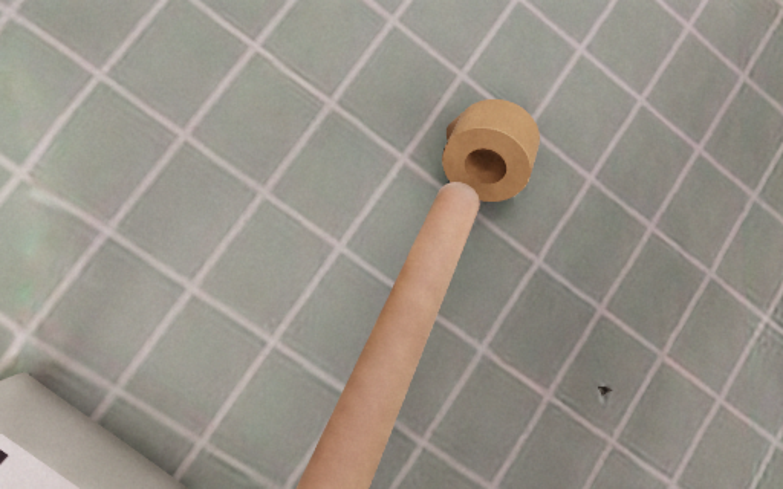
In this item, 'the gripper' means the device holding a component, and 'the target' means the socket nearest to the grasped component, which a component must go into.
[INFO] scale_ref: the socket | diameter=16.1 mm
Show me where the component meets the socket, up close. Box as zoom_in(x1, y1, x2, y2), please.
zoom_in(350, 100, 570, 320)
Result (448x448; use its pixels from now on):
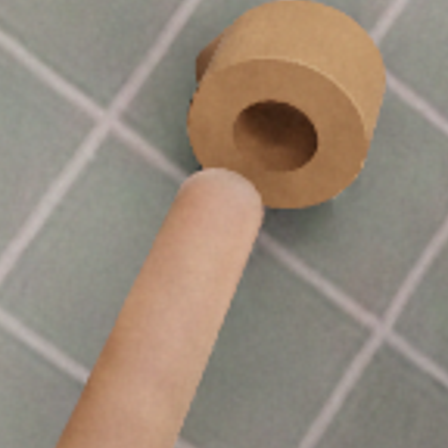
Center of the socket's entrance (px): [274, 137]
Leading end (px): [225, 194]
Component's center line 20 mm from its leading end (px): [192, 270]
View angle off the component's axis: 42°
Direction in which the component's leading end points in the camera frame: [0.35, -0.68, 0.65]
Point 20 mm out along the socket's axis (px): [249, 203]
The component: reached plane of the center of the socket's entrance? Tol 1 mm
No
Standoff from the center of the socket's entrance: 20.5 mm
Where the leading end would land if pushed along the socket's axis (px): [252, 127]
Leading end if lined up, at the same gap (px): [248, 205]
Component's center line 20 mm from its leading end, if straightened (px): [194, 269]
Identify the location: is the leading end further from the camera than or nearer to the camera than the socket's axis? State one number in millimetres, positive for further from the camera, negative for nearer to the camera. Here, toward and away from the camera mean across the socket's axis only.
-0.4
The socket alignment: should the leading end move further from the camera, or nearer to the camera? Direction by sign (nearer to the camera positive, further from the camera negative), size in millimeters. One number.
-0.4
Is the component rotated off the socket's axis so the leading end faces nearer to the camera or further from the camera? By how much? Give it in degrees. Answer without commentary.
1° nearer
